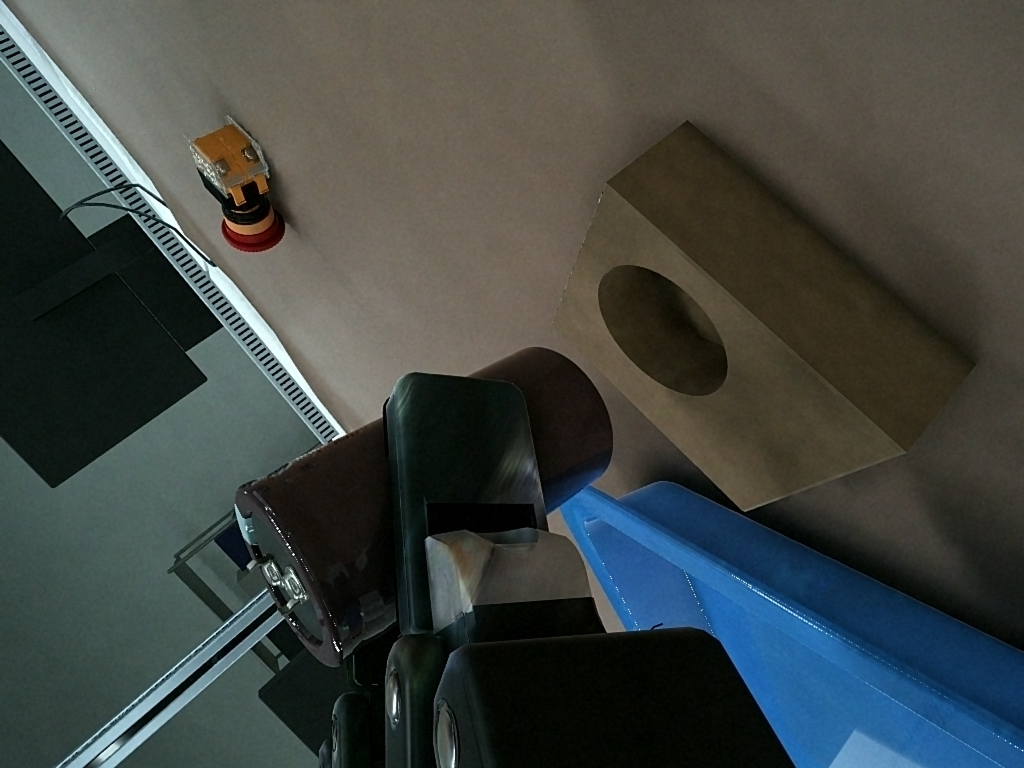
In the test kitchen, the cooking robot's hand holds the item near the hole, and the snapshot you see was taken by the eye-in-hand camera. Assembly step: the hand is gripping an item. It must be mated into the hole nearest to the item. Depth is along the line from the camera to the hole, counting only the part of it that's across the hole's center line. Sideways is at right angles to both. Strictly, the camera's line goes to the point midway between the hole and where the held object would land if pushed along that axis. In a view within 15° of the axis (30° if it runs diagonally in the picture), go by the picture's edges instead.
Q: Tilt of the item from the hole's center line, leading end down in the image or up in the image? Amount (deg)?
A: down, 9°
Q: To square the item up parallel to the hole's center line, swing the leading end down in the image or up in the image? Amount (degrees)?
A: up, 9°
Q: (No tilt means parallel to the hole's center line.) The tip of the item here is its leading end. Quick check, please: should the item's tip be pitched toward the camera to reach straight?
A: Yes
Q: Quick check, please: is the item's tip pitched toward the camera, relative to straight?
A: No
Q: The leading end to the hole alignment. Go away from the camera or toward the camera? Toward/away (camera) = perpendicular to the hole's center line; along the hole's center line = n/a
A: toward
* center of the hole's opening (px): (658, 333)
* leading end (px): (557, 414)
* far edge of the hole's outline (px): (629, 358)
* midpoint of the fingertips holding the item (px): (434, 435)
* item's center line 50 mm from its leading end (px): (342, 543)
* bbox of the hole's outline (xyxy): [598, 265, 727, 395]
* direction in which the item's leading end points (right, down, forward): [0.72, -0.38, 0.58]
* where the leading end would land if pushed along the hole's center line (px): (641, 338)
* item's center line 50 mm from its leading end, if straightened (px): (362, 592)
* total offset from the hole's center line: 0.65 cm
